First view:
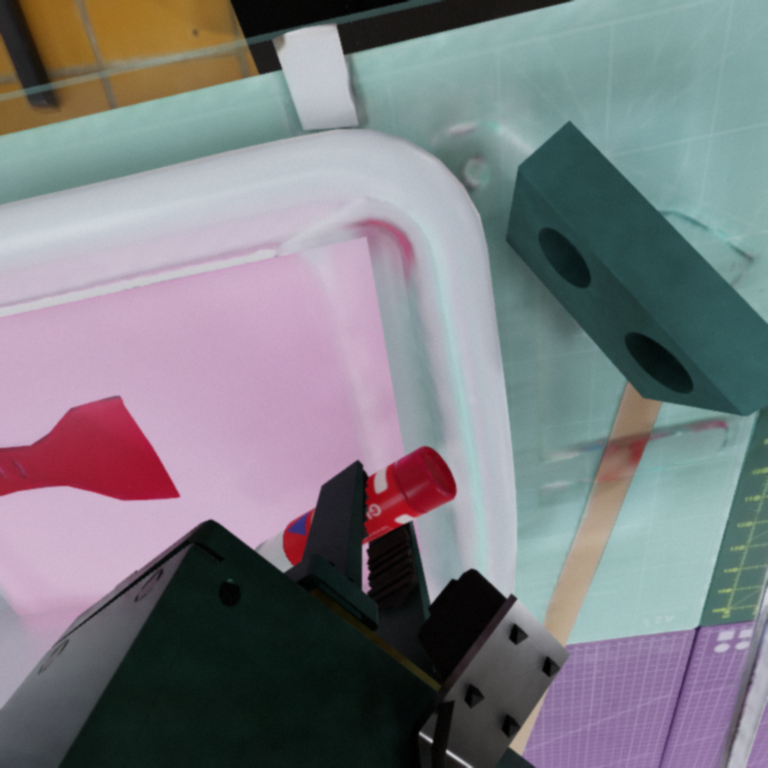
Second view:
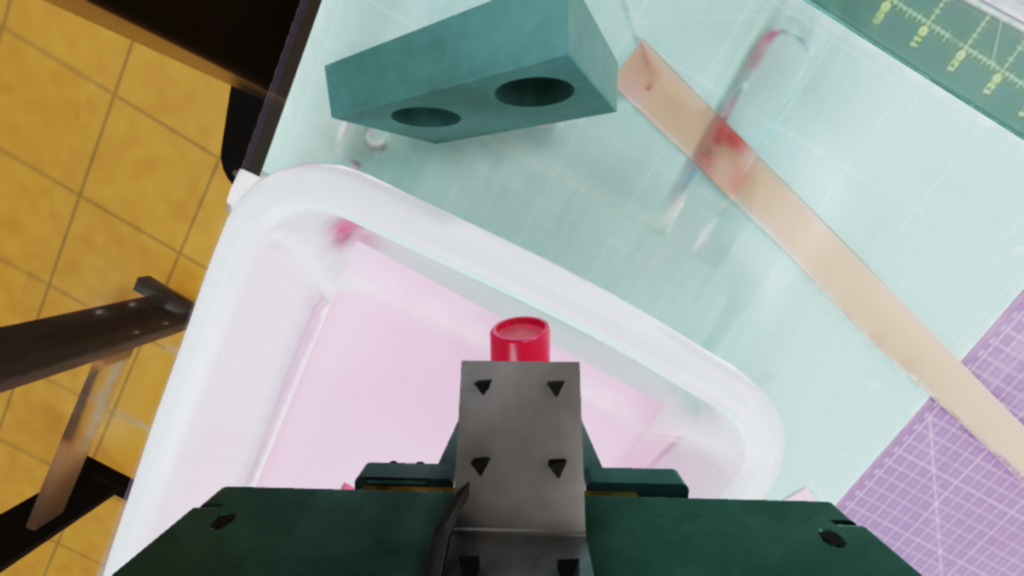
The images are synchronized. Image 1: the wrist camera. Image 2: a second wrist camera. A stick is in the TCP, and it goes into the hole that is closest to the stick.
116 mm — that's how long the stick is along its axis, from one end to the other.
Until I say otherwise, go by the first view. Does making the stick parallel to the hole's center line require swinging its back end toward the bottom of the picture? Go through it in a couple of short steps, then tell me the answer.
Leading end at [439, 470]
50 mm back along its center line: [360, 519]
If it were straight, that would be at [358, 525]
The difference has a component of 5.0 px toward the top of the picture
At about 2.1 px/mm, that's 5.0 / 2.1 = 2.4 mm
Its back end leans asin(2.4 / 50) = 3° that way, so its leading end points toward the bottom of the picture
Answer: yes

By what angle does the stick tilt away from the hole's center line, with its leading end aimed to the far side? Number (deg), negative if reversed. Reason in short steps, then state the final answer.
Leading end at [439, 470]
50 mm back along its center line: [360, 519]
If it were straight, that would be at [358, 525]
The difference has a component of 3.7 px to the far side
At about 1.05 px/mm, that's 3.7 / 1.05 = 3.5 mm
Its back end leans asin(3.5 / 50) = 4° that way, so its leading end points to the near side
Answer: -4

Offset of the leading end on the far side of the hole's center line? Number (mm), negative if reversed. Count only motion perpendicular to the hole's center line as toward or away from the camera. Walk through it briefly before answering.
The first view: leading end at [439, 470], hole at [656, 362]
The second view: leading end at [520, 327], hole at [534, 93]
Let g be the gap along the axis, d the offset away from the first view's camera, and s the offset downward in the first view
s ≈ -11.9 mm
In the first view it looks 89.1 mm out along the axis: 0.95 g + 0.31 d + 0.01 s = 89.1
In the second view it looks -9.1 mm across the axis (right is positive): 0.57 d + 0.82 s = -9.1
Solving: g = 93.5 mm, d = 1.2 mm
Answer: 1.2
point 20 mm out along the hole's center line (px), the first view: [607, 394]
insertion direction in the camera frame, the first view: [0.76, -0.61, -0.25]
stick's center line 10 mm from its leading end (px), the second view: [521, 347]
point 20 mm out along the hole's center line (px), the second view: [535, 150]
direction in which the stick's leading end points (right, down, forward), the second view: [-0.05, -0.96, -0.28]
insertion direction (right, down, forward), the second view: [-0.04, -0.98, -0.20]
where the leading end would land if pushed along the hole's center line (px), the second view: [511, 102]
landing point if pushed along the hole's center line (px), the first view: [631, 339]
